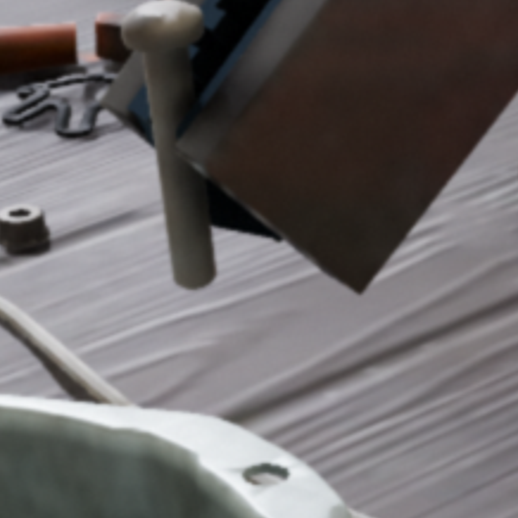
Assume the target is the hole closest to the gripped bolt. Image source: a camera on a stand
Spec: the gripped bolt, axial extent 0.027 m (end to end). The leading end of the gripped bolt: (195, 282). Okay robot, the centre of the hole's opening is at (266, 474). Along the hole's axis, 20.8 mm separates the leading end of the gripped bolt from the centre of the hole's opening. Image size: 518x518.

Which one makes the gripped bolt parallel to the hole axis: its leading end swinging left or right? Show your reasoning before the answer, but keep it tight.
Leading end at (195, 282)
20 mm back along its center line: (170, 86)
If it were straight, that would be at (186, 79)
The difference has a component of 15.9 px left
At about 11.06 px/mm, that's 15.9 / 11.06 = 1.4 mm
Its tail end leans asin(1.4 / 20) = 4° that way, so its leading end points right
Final answer: Left
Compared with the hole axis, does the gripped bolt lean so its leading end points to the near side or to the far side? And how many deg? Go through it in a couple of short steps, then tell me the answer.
Leading end at (195, 282)
20 mm back along its center line: (170, 86)
If it were straight, that would be at (186, 79)
The difference has a component of 4.6 px to the near side
At about 3.54 px/mm, that's 4.6 / 3.54 = 1.3 mm
Its tail end leans asin(1.3 / 20) = 4° that way, so its leading end points to the far side
Final answer: Far side, 4°
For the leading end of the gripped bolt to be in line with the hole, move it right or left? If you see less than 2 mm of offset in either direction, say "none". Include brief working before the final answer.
Leading end at (195, 282), hole at (266, 474)
Gap along the axis ≈ 20.8 mm
Pushed straight in, it lands at (204, 474)
Its miss has a component of 61.3 px left
Scale that way ≈ 10.08 px/mm
Offset = 61.3 / 10.08 = 6.1 mm
Final answer: Right
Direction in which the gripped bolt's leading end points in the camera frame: [0.15, 0.84, 0.53]
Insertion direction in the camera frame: [0.07, 0.88, 0.48]
